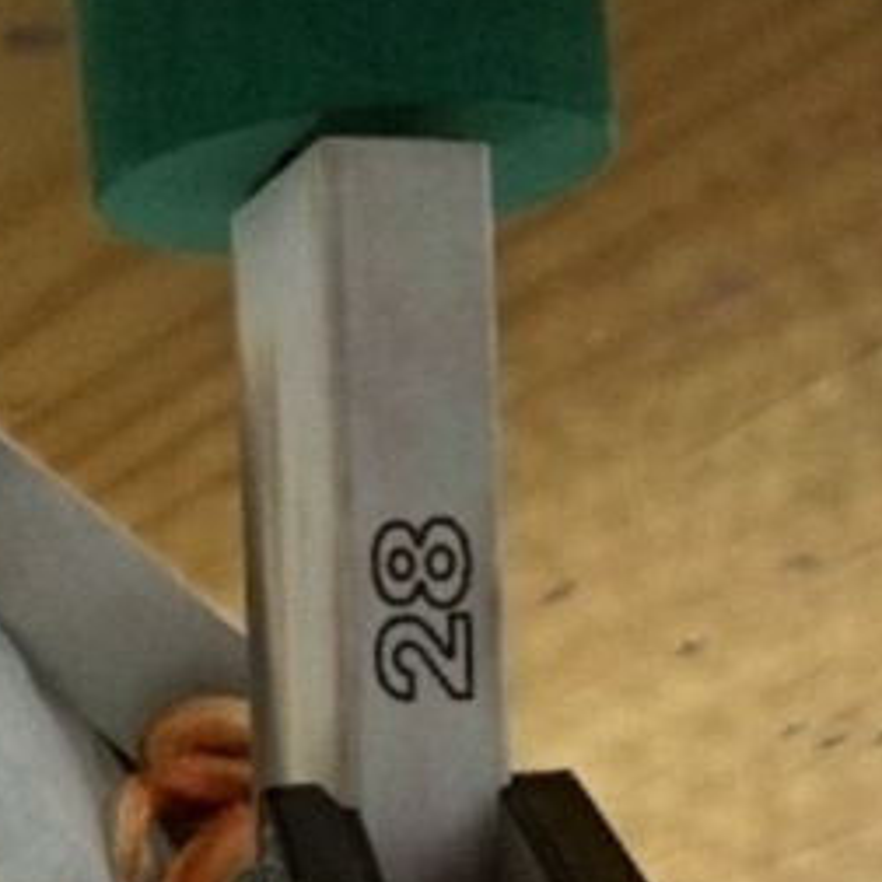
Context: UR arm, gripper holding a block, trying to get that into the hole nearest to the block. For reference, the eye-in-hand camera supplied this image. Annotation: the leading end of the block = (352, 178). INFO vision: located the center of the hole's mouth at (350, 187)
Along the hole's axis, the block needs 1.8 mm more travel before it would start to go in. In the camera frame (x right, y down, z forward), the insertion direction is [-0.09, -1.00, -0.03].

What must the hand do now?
Swing the block's tail end 2.9 deg right, pivoting on its leading end. Twist it 10.5 deg counterclockwise, as seen from its tail end. Move the block 9.6 mm to the far side. Then slide it straight in.
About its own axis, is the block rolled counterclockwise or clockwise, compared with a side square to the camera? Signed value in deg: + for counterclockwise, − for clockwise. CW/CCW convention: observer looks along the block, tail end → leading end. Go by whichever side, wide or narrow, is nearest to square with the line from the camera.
-20.9
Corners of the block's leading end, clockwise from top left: (227, 214), (318, 132), (493, 138), (381, 217)
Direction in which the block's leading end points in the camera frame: [-0.04, -1.00, -0.04]
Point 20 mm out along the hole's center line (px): (370, 410)
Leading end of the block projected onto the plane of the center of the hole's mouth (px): (350, 156)
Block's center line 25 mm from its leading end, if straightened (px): (378, 472)
